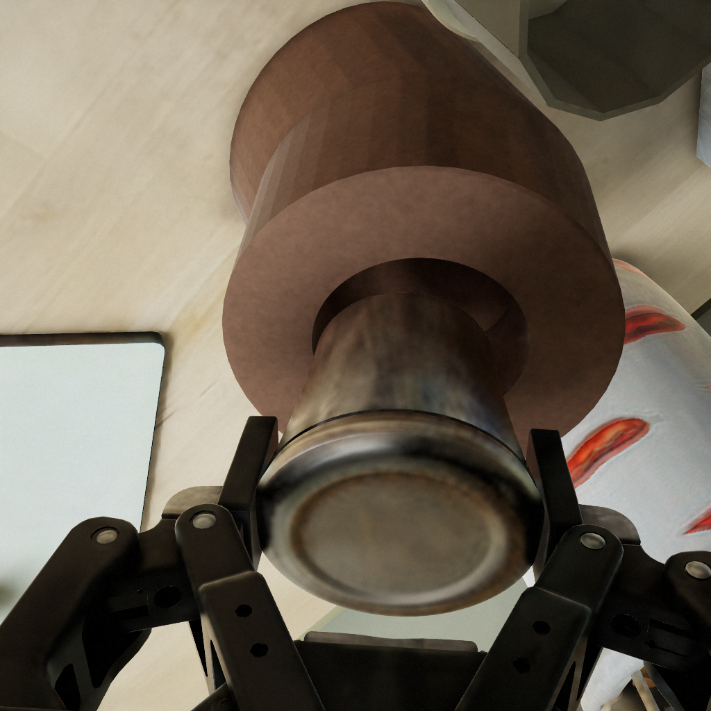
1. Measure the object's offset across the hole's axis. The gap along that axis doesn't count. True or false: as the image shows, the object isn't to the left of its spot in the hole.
False
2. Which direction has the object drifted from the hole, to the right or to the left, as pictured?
It has drifted to the left.
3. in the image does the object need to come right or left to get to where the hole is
right
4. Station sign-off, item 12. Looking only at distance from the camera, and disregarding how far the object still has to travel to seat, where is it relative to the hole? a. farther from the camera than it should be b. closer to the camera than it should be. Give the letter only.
b
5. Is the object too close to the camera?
Yes.
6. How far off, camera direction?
3.6 mm too close to the camera.
